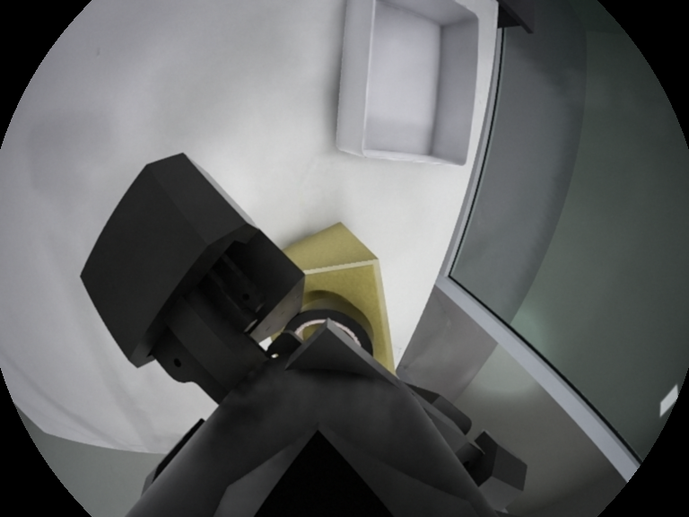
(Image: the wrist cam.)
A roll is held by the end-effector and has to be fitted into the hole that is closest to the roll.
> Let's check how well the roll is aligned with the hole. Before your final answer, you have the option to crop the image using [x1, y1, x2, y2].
[240, 250, 420, 430]
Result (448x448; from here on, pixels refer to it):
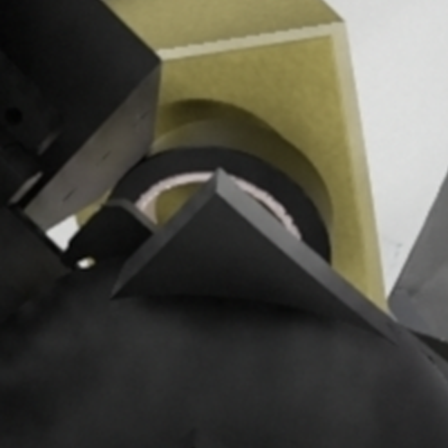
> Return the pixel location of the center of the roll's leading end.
(227, 219)
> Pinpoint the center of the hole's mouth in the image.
(206, 201)
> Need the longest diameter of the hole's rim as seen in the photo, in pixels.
211 px
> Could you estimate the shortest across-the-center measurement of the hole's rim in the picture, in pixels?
183 px
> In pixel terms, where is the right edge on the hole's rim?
(312, 211)
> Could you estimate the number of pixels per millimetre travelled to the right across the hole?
3.7
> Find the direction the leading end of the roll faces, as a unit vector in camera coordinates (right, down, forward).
[0.13, -0.14, 0.98]
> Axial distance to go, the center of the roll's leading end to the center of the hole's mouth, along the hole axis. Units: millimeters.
3.8 mm
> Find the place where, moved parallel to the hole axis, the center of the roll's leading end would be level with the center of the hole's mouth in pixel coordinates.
(231, 213)
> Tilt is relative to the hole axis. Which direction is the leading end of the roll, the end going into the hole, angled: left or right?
left
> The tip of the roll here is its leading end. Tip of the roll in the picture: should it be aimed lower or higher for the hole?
lower
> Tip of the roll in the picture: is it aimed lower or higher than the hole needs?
higher
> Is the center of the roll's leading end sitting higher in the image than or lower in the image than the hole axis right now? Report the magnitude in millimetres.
lower, 2.5 mm
